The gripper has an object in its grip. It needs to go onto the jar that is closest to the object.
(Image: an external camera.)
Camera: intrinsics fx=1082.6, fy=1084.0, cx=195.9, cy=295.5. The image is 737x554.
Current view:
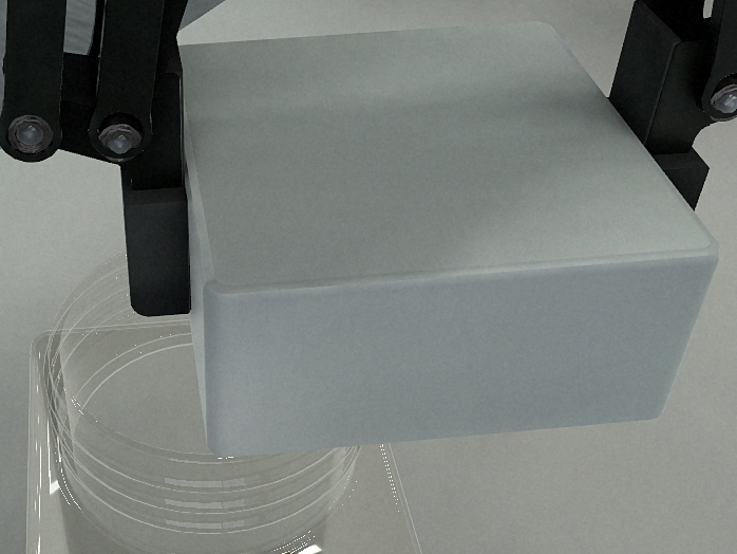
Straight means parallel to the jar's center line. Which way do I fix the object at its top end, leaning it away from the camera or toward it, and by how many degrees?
Toward the camera, 2°
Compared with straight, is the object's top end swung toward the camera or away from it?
The top end is swung away from the camera.
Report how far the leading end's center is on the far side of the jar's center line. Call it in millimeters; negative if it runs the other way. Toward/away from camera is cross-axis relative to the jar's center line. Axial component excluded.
+7.3
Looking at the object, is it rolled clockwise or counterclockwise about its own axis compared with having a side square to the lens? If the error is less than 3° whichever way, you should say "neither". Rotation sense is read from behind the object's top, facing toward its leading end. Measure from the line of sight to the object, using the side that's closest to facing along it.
Counterclockwise
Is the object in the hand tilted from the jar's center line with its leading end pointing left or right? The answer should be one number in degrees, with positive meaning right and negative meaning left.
+1
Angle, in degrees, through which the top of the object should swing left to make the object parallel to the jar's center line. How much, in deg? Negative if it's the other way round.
-1
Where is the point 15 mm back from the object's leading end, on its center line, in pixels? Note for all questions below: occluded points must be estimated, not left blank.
(398, 203)
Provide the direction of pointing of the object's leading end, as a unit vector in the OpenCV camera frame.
[0.02, 0.76, 0.65]
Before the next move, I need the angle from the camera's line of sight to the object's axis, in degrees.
51°
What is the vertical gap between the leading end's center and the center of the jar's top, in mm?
4.4 mm
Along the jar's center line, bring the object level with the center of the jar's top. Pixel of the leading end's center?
(384, 312)
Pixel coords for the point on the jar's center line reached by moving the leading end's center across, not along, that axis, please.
(208, 312)
